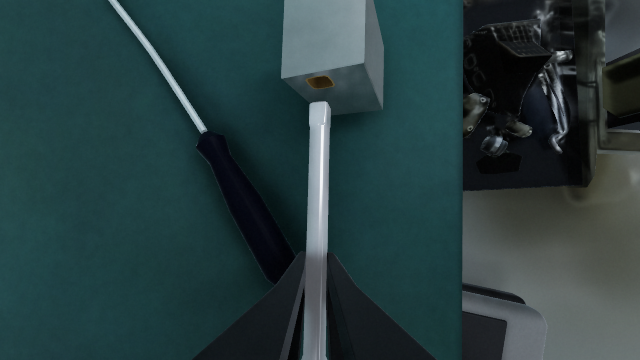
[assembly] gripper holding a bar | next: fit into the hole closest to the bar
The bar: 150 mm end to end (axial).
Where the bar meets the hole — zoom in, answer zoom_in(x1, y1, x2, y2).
zoom_in(270, 70, 390, 190)
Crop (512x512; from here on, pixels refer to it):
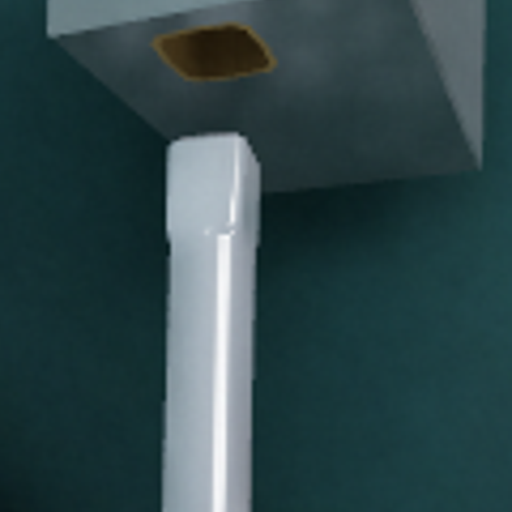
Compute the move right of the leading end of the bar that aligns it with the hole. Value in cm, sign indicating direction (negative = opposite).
-0.03
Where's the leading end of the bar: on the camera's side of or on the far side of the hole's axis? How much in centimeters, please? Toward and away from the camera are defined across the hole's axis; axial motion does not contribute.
0.82 cm to the far side
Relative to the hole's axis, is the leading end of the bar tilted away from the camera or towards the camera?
Away
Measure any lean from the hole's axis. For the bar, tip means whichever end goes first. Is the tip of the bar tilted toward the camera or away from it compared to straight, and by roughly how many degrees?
Away from the camera, 4°
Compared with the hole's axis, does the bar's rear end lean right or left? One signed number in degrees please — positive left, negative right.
0
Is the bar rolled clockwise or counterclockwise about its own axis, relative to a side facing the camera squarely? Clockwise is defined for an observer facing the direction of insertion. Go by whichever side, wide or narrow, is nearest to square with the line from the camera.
Counterclockwise
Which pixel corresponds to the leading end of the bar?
(214, 148)
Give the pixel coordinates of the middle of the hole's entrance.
(215, 54)
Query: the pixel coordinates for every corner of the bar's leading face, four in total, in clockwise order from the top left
(165, 134), (243, 126), (261, 161), (188, 168)
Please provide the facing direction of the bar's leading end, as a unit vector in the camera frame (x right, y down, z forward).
[0.02, -0.99, 0.13]
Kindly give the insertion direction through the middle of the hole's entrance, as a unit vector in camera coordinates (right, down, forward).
[0.03, -1.00, 0.06]
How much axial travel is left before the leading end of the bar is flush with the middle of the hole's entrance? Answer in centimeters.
0.76 cm
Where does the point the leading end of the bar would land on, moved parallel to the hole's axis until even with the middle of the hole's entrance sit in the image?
(216, 86)
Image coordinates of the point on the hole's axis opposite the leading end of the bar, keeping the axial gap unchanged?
(213, 120)
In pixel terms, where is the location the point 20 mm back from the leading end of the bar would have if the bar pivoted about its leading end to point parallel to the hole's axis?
(209, 312)
